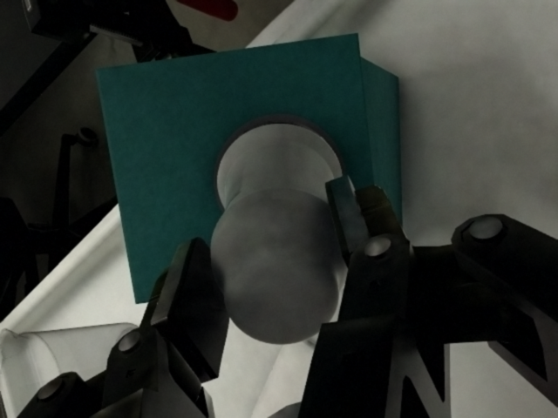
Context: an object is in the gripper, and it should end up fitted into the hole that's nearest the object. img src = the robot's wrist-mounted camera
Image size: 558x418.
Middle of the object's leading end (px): (279, 182)
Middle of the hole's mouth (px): (279, 180)
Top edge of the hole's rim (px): (279, 120)
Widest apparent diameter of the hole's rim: 120 px
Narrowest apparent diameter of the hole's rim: 119 px
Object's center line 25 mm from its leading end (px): (280, 215)
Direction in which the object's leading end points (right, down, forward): [0.00, -0.47, 0.88]
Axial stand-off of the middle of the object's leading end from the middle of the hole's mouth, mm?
Can't tell exactly from nearly end-on: about 4 to 25 mm. A look from the side would settle it.
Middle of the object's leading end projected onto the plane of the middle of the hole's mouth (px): (280, 180)
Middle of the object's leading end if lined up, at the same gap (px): (279, 183)
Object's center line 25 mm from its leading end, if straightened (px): (278, 188)
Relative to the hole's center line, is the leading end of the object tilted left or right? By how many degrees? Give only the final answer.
1 degree left
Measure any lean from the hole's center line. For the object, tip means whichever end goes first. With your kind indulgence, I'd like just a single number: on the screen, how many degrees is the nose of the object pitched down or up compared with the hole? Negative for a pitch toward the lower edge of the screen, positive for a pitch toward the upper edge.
+21°
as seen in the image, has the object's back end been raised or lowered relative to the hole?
it's been lowered.
